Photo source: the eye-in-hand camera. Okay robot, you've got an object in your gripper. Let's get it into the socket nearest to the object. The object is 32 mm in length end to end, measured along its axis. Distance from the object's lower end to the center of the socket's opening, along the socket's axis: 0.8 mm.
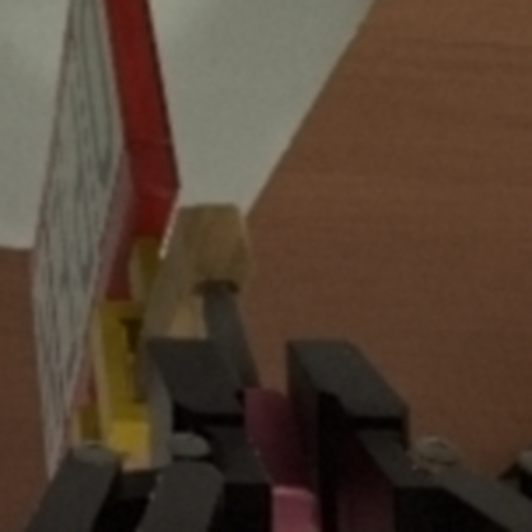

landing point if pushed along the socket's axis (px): (212, 278)
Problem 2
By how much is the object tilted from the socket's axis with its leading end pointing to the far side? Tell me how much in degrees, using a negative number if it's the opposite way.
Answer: 13
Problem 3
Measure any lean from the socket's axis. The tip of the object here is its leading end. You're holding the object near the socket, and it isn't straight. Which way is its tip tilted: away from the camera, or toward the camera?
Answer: away
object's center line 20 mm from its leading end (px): (249, 424)
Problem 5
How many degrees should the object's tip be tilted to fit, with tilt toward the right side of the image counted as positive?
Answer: 4°
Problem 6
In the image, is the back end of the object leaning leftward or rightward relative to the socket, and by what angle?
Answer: Rightward, 4°
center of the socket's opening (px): (214, 289)
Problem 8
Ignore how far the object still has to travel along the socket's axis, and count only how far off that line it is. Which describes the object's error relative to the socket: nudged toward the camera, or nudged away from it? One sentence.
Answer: It's nudged toward the camera.
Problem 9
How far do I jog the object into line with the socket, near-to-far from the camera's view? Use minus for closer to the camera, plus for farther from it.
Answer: +4 mm
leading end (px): (213, 283)
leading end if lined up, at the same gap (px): (215, 294)
